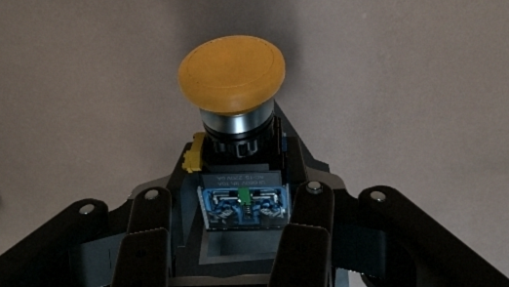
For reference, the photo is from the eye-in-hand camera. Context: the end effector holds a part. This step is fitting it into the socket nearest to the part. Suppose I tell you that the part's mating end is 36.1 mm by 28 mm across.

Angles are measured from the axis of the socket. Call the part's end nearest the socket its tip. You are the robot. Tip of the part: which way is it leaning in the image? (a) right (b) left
b
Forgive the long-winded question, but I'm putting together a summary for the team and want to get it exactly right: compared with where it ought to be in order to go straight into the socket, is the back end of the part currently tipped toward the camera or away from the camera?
Away
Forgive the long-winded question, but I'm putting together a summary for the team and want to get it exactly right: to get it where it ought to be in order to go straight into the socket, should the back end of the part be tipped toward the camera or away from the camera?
Toward
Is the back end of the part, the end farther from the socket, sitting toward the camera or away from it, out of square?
Away from it
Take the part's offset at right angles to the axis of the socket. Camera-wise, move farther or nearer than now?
Nearer
